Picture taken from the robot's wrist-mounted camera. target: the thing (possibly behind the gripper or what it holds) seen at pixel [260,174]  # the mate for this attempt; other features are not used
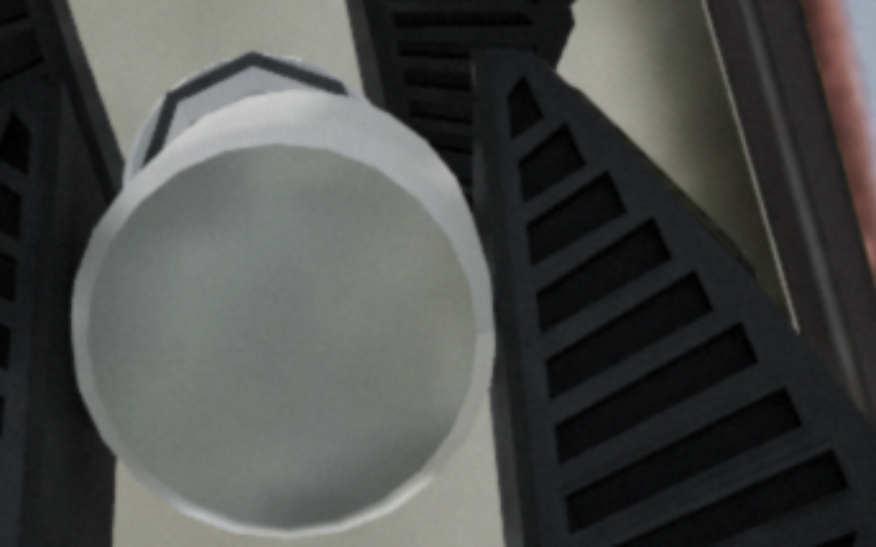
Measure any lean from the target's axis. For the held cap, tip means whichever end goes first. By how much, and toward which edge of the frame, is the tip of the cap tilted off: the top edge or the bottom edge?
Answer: 11° toward the top edge
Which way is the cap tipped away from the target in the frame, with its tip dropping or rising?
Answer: rising
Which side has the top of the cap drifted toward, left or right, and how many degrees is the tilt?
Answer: Left, 3°
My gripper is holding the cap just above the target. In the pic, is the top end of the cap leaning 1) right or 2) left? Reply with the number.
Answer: 2
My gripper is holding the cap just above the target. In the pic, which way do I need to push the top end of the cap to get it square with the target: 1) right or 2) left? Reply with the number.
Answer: 1
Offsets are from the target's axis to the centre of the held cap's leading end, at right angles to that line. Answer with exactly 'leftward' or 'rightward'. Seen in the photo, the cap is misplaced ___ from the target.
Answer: rightward
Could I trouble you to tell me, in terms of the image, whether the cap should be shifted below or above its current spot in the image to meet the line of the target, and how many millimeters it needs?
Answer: Above, 10.1 mm
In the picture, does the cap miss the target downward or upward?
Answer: It misses downward in the picture.
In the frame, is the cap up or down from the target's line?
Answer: It's down from the line in the frame.
